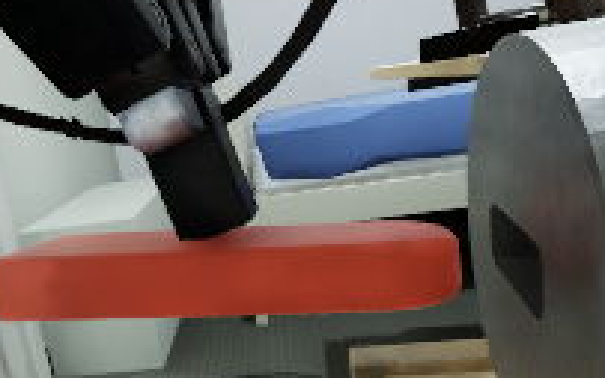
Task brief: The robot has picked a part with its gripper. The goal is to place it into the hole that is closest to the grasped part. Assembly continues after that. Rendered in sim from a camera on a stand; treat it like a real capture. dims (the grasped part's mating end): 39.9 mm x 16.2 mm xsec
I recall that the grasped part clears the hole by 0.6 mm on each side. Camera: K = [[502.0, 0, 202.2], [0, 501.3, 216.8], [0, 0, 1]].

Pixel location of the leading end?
x=457, y=258
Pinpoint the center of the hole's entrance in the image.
x=512, y=254
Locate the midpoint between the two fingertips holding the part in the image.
x=221, y=229
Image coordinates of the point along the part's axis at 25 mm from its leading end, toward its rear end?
x=348, y=262
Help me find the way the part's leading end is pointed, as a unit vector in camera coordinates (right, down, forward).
[0.95, -0.07, -0.30]
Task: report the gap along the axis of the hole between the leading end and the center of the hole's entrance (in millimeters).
12.7
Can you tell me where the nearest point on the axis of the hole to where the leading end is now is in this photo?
x=454, y=258
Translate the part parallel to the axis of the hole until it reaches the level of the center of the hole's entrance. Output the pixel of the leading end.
x=518, y=254
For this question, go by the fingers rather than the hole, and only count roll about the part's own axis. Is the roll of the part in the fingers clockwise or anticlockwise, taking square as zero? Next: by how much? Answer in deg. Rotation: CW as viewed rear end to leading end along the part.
2° anticlockwise
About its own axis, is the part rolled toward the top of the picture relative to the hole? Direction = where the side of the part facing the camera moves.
yes
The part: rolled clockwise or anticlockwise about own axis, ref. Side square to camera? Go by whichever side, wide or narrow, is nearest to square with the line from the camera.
clockwise
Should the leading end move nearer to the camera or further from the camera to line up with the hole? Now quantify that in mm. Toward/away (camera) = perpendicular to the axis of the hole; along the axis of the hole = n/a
Can't tell exactly from this view: probably between 3.0 mm further and 14.0 mm further. A closer look or another angle would help.
